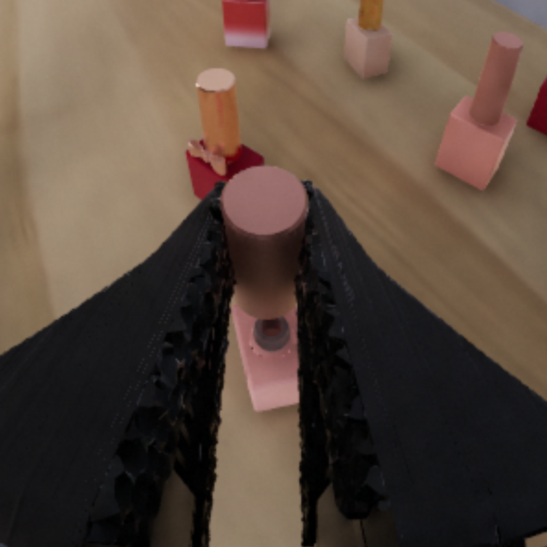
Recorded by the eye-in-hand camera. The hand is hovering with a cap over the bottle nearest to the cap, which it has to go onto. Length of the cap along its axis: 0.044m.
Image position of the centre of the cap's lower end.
(266,288)

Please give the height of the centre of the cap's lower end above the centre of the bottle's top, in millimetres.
28 mm

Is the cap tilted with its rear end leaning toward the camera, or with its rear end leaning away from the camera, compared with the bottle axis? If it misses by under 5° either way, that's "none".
Toward

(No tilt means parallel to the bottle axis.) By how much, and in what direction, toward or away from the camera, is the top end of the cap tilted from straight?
6° toward the camera

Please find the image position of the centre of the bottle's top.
(271,326)

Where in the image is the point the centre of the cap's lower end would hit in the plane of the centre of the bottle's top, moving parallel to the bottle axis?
(269,327)
